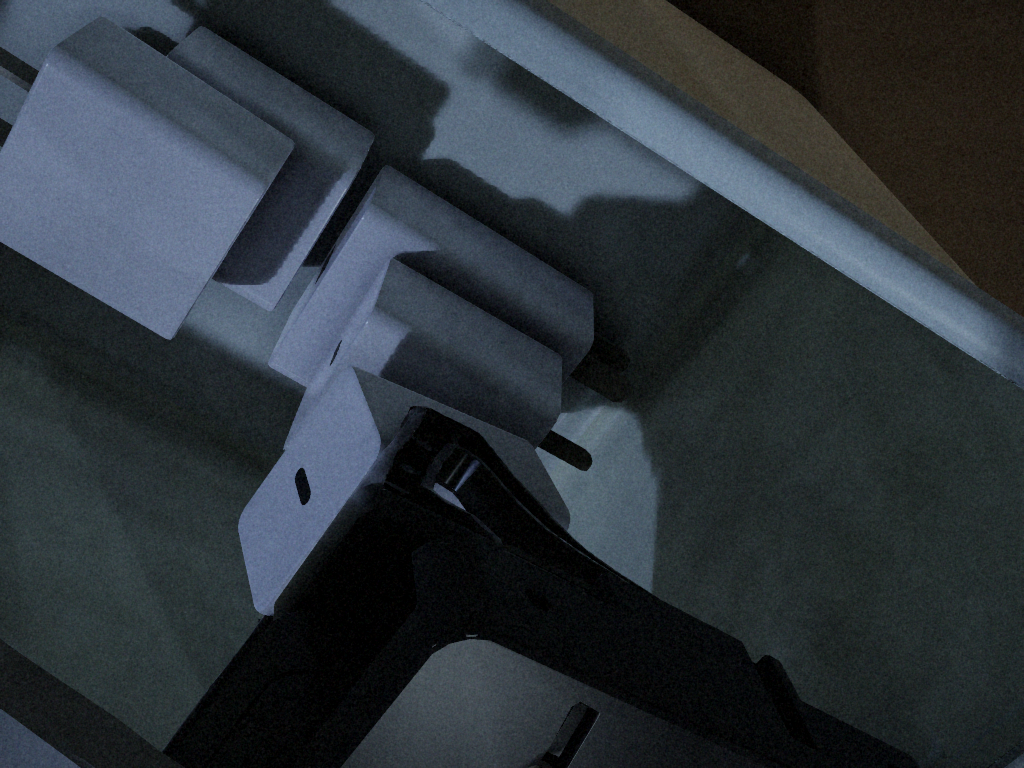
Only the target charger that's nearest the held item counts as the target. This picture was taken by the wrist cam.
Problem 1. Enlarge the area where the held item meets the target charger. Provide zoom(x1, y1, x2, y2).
zoom(170, 170, 640, 640)
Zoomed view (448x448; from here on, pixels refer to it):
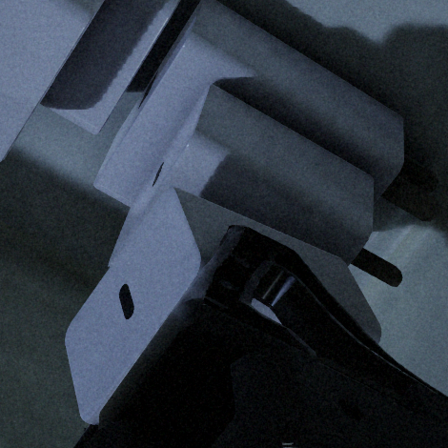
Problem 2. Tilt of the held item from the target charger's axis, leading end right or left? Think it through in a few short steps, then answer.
Leading end at (205, 291)
10 mm back along its center line: (217, 324)
If it were straight, that would be at (197, 322)
The difference has a component of 20.1 px right
At about 5.28 px/mm, that's 20.1 / 5.28 = 3.8 mm
Its back end leans asin(3.8 / 10) = 22° that way, so its leading end points left
=> left
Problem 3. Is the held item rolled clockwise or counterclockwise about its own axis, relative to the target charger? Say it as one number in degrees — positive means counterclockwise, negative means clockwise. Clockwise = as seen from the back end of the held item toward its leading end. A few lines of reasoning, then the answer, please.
Across its leading end, its midline runs from (154, 359) to (259, 219)
Matched to the target charger, that would run from (161, 361) to (252, 217)
So it's rolled about 5° clockwise
=> -5
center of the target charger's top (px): (236, 255)
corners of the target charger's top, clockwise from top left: (190, 136), (372, 239), (277, 359), (104, 270)
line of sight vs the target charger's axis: 35°
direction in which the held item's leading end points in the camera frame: [-0.32, -0.56, 0.76]
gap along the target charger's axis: 14.1 mm
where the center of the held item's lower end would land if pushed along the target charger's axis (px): (215, 252)
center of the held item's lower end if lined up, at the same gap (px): (227, 294)
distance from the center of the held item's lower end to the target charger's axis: 4.5 mm
